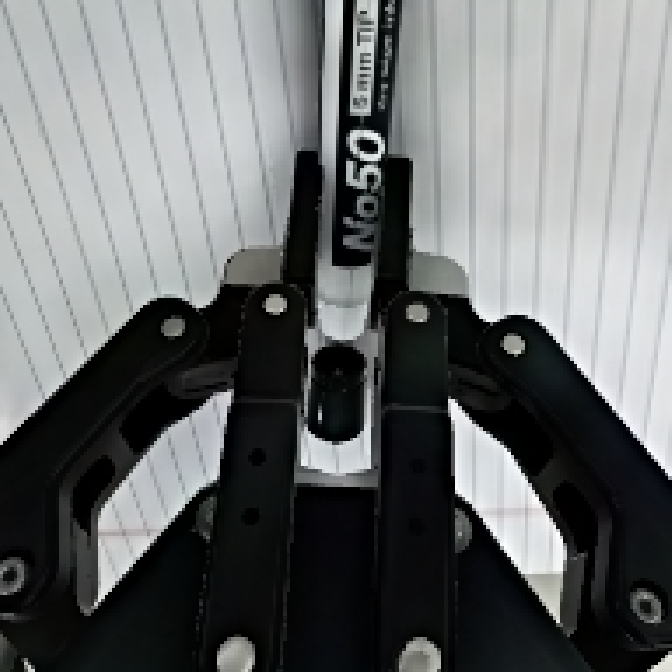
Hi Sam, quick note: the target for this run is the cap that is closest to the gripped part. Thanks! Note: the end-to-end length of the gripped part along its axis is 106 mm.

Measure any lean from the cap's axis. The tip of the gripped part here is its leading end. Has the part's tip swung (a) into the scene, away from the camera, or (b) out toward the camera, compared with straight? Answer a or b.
a

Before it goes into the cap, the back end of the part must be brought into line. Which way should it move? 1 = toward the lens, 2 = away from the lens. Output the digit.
2

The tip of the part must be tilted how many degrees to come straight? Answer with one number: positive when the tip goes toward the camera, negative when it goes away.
+1.6°
